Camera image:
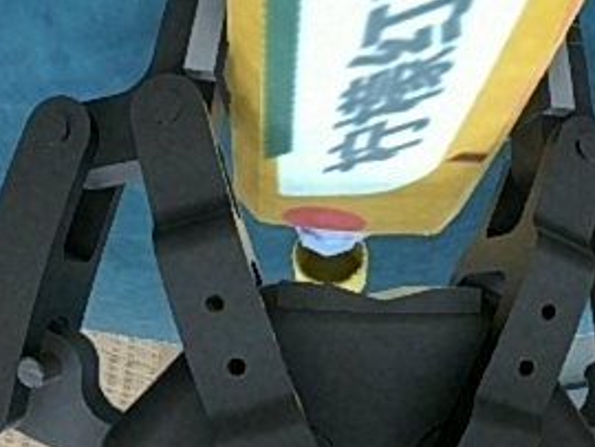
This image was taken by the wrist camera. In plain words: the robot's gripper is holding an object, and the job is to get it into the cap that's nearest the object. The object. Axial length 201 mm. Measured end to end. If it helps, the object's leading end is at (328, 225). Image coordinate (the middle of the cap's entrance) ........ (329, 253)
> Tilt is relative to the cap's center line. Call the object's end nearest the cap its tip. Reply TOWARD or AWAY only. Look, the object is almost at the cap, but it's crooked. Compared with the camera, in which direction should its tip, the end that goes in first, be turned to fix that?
TOWARD
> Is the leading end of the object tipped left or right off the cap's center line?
Left
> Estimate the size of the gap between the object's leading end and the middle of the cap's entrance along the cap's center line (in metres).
0.021
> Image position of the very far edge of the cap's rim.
(327, 225)
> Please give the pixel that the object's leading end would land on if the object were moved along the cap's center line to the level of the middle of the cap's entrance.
(330, 252)
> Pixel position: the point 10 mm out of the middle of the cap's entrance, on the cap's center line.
(328, 241)
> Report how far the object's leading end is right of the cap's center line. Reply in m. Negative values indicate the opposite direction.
0.000
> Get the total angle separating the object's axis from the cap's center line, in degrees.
9
